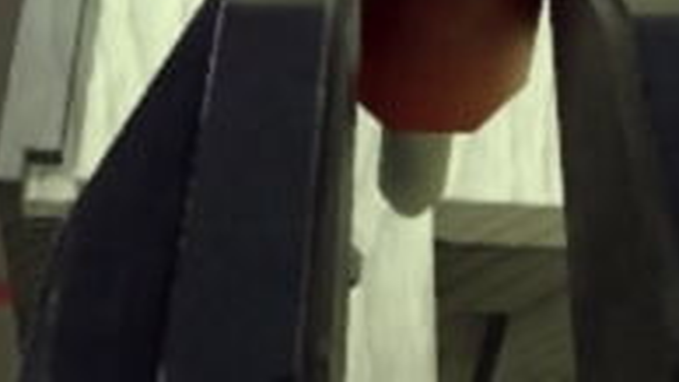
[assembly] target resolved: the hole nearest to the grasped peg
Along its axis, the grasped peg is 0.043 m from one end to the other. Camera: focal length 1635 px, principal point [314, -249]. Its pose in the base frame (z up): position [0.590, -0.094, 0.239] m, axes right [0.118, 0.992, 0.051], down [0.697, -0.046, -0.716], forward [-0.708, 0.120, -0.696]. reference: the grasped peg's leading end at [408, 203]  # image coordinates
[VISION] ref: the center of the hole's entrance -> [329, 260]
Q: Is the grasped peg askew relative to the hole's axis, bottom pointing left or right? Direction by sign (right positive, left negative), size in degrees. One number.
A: +1.6
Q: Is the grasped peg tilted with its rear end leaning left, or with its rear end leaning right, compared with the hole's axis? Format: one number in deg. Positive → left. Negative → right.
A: +1.6
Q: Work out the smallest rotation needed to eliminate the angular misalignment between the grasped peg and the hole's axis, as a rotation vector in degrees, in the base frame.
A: [-2, 0, 0]
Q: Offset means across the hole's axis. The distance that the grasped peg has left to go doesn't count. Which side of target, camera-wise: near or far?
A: Near.
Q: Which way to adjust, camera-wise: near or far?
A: Far.
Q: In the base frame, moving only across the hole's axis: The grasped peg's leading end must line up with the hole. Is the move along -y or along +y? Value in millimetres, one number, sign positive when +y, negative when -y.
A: -4
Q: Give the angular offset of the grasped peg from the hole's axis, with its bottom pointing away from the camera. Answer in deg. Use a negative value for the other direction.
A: +0.7
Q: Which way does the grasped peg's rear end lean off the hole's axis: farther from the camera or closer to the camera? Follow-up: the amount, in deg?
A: 0.7° closer
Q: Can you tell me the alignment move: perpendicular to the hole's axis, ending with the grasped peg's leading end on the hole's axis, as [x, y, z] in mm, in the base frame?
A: [-11.3, -3.9, 0.0]
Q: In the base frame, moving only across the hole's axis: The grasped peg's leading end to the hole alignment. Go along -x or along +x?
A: -x
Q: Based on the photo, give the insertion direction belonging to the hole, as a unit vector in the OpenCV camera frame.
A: [-0.05, 0.72, 0.70]
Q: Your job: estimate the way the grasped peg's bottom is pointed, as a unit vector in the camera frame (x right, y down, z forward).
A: [-0.02, 0.71, 0.70]
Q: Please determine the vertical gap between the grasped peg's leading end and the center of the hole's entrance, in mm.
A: 30
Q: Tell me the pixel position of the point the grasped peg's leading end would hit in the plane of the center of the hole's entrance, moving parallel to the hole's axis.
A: [381, 360]
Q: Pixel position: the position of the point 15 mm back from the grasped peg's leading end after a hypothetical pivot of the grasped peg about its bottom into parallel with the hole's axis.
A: [425, 107]
